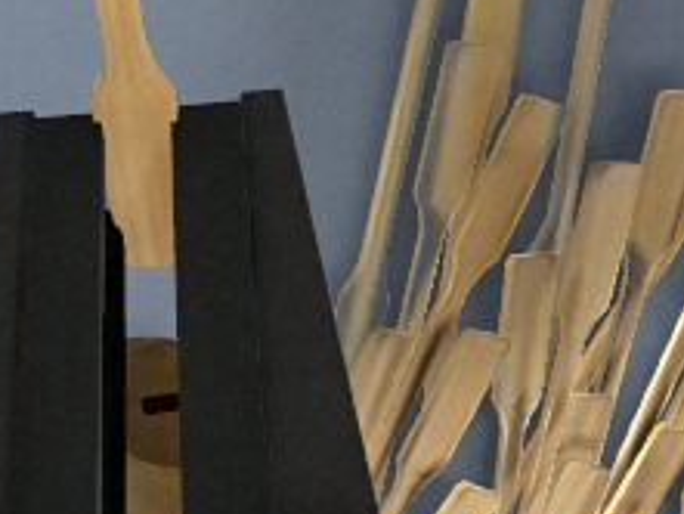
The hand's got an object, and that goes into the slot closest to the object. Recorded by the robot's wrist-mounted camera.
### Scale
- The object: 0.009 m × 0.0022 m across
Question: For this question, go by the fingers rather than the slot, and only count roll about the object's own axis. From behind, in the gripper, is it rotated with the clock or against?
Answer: with
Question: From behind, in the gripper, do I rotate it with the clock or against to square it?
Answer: against
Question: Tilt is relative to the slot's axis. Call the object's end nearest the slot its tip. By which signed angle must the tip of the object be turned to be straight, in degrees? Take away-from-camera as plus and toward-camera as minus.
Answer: -4°
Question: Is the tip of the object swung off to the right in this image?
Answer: Yes.
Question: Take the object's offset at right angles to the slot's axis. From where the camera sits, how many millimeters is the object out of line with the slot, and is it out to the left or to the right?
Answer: 2.4 mm, to the left
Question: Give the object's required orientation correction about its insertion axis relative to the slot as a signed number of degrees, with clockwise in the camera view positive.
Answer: -17°
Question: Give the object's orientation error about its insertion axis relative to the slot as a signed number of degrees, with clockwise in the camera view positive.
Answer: 17°
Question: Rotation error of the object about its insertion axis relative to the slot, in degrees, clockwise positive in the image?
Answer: +17
